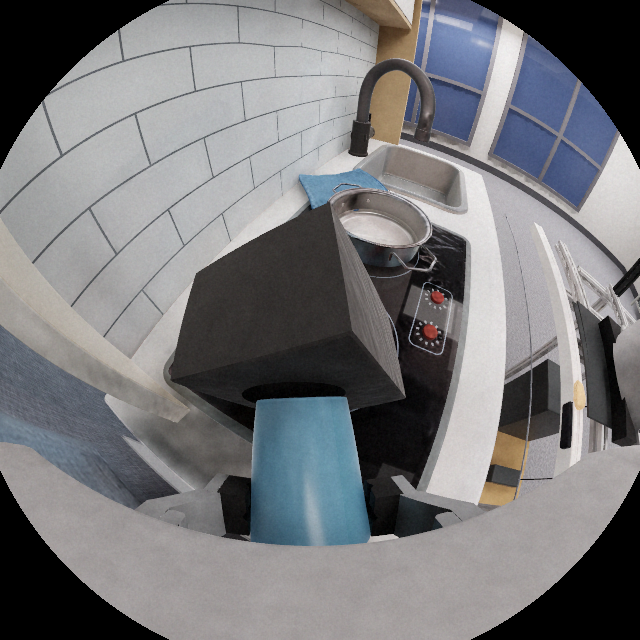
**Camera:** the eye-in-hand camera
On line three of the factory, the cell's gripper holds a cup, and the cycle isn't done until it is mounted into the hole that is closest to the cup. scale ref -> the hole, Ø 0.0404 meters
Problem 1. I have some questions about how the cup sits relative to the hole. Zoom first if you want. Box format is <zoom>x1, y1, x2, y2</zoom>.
<zoom>160, 290, 490, 620</zoom>
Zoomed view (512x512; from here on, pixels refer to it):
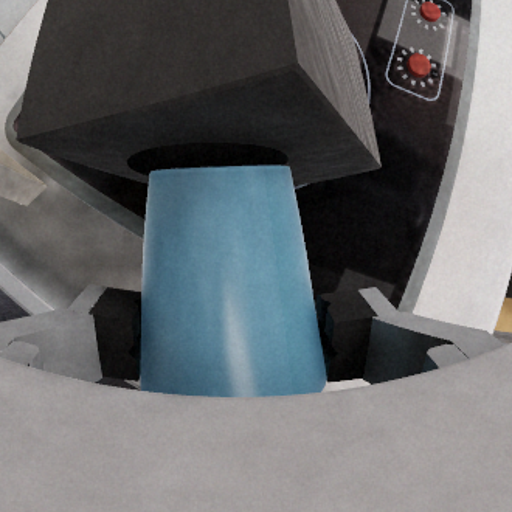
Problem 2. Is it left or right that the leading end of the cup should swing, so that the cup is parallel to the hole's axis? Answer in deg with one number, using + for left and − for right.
0
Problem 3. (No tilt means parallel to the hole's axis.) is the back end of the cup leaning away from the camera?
yes
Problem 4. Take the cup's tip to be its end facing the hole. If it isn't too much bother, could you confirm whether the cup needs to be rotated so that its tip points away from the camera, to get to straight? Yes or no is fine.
Yes
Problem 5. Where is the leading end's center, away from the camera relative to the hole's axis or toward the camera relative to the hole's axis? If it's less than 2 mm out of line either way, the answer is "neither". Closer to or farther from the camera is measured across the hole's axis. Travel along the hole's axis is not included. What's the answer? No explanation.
Toward
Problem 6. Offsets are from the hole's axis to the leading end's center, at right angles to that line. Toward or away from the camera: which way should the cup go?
Away from the camera
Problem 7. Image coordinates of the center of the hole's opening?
(207, 166)
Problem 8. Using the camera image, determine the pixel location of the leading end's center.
(219, 171)
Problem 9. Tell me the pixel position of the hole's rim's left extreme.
(128, 166)
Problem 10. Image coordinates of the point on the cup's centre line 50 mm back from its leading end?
(232, 372)
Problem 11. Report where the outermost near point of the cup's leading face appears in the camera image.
(221, 166)
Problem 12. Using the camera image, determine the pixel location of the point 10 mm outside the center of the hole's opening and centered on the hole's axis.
(209, 205)
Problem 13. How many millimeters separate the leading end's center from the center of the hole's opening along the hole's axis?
3 mm
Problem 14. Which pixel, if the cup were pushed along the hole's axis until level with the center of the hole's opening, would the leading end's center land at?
(219, 156)
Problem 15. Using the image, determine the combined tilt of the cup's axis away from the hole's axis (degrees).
10°
